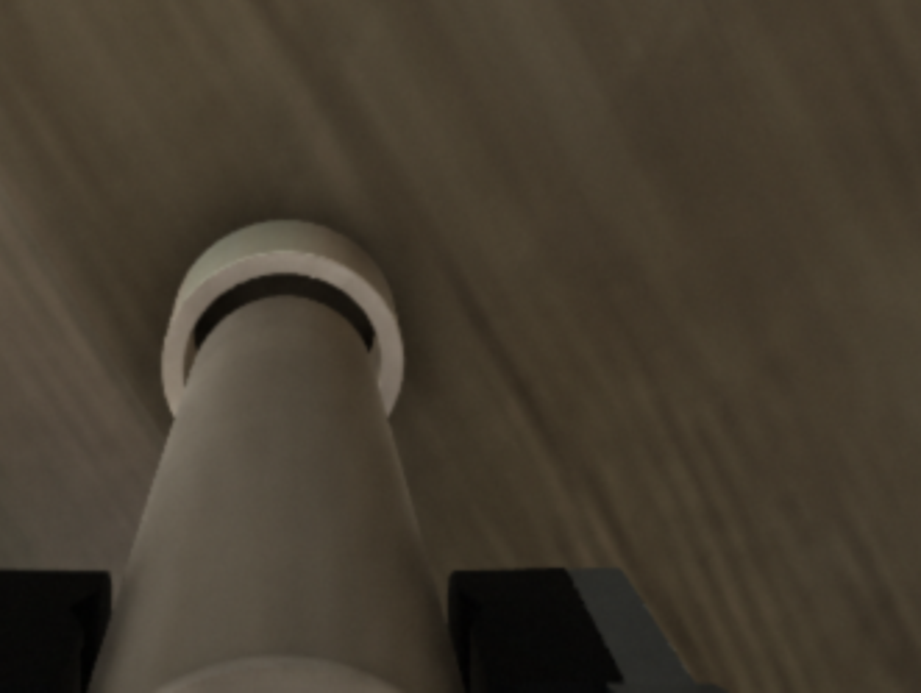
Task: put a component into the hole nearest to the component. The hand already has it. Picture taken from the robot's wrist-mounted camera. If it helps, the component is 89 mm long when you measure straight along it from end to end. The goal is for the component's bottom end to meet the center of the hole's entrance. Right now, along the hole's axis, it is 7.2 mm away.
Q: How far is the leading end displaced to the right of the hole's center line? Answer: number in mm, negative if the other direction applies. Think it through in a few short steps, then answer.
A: Leading end at (282, 388), hole at (282, 367)
Gap along the axis ≈ 7.2 mm
Pushed straight in, it lands at (282, 365)
Its miss has a component of 0.1 px to the right
Scale that way ≈ 6.04 px/mm
Offset = 0.1 / 6.04 = 0.0 mm
Answer: 0.0
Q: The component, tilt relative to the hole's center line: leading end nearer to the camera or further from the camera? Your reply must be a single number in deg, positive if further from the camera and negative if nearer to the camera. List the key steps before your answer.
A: If it were straight, the component would be seen about 31° from end-on
It's seen about 20° from end-on
Its back end leans 31 - 20 = 11° nearer to the camera, so its leading end points further from the camera
Answer: +11
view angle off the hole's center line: 29°
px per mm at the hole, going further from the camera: 5.6
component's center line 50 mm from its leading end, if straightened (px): (274, 655)
